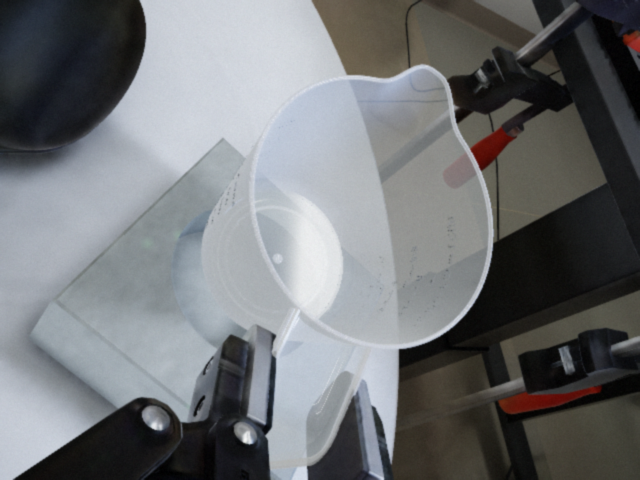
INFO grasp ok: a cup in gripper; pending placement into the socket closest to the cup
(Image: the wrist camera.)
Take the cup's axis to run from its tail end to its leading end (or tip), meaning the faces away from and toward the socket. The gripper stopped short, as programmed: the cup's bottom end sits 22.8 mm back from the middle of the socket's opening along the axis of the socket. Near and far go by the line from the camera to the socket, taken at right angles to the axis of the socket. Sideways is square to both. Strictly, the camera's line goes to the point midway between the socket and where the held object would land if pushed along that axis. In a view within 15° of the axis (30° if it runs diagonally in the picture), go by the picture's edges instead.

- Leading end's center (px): (276, 259)
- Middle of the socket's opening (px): (250, 279)
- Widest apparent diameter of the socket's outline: 165 px
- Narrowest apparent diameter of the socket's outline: 135 px
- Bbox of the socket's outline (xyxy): [171, 207, 319, 360]
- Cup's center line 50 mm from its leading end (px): (329, 232)
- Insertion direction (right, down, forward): [-0.56, 0.42, 0.72]
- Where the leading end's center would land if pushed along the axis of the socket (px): (251, 279)
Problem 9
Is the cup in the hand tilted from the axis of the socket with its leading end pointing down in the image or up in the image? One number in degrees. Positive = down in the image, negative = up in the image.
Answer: -5
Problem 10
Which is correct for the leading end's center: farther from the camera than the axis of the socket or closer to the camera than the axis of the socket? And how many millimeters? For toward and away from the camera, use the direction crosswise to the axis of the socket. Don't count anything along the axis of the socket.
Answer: Farther, 0.5 mm
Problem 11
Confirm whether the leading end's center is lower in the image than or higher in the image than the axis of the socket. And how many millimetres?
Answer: Higher, 0.1 mm
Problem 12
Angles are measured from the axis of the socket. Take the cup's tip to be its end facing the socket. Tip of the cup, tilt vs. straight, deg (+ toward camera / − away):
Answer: -16°
